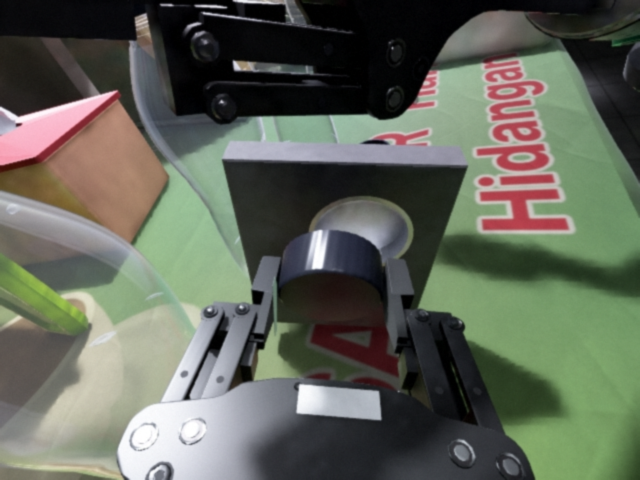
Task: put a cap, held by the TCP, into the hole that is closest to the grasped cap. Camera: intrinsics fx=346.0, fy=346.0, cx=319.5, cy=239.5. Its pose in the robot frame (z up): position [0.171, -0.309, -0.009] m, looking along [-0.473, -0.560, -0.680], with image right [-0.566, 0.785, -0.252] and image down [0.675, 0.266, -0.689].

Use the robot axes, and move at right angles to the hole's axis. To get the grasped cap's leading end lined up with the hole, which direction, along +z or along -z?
-z
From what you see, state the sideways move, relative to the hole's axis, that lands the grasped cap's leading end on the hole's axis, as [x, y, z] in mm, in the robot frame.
[-5.4, 8.3, -14.4]
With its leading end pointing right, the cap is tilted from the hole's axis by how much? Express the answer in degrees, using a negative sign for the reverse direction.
+1
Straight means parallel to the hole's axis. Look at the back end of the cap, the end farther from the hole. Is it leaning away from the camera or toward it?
Away
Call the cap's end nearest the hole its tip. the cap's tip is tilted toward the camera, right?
yes
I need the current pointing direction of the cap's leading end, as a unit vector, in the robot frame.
[-0.86, -0.50, 0.11]
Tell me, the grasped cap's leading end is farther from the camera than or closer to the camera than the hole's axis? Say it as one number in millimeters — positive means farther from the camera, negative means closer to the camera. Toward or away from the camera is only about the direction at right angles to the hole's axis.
-12.2
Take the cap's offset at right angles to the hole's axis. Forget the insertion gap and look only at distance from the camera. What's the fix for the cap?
Move it away from the camera.
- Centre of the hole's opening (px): x=360, y=237
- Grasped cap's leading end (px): x=332, y=260
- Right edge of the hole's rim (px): x=408, y=236
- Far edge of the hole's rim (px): x=359, y=267
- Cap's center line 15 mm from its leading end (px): x=330, y=293
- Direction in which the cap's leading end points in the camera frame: [0.07, -0.79, 0.61]
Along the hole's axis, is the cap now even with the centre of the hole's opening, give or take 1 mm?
No
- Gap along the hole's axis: 26.0 mm
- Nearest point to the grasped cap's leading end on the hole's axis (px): x=362, y=279
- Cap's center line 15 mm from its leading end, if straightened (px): x=331, y=290
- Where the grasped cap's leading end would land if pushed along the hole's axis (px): x=333, y=218
